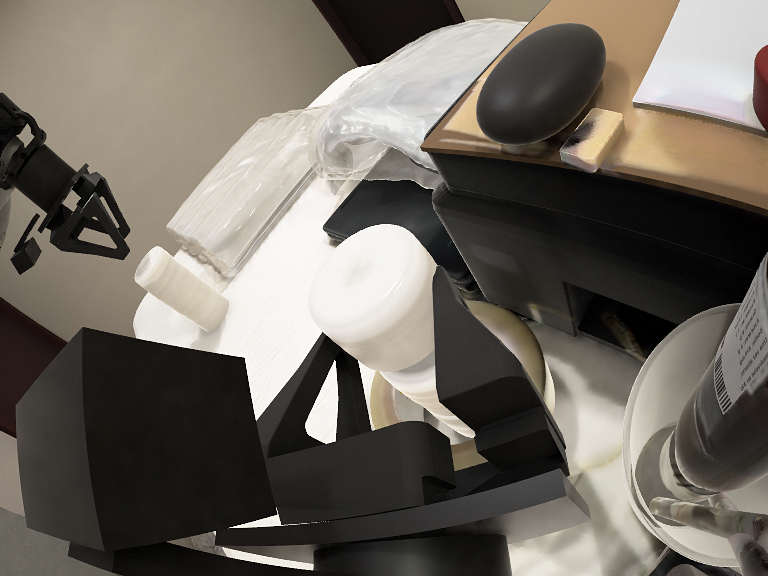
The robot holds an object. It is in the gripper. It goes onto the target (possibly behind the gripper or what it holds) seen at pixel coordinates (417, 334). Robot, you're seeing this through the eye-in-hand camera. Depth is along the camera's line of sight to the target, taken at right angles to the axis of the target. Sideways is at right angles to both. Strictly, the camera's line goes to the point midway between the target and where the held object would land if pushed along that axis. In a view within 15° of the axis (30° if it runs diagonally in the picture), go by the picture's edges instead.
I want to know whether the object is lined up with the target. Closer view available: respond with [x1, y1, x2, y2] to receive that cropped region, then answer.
[330, 180, 550, 400]
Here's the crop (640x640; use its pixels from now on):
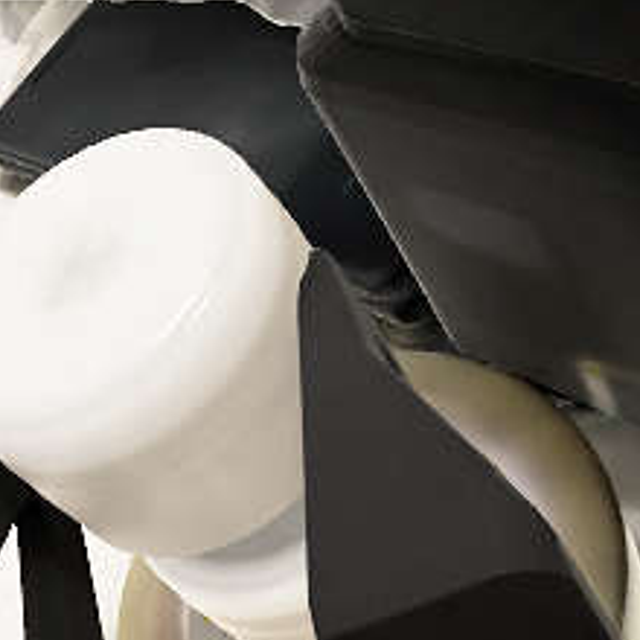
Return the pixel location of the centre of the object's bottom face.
(205, 397)
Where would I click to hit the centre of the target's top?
(253, 449)
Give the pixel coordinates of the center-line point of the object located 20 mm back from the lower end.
(134, 325)
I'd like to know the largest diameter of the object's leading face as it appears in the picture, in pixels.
349 px
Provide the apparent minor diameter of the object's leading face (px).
246 px
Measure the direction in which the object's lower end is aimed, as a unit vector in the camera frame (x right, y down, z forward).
[0.53, 0.56, 0.64]
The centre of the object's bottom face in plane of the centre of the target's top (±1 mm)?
no
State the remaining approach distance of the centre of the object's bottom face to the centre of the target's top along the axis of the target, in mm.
17.7 mm
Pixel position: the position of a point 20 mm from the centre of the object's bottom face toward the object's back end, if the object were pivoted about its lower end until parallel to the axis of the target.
(139, 329)
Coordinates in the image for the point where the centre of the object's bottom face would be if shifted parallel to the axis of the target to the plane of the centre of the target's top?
(254, 449)
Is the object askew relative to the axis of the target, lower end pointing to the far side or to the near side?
near side
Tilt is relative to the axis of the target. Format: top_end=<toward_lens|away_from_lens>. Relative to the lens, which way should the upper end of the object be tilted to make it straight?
top_end=toward_lens
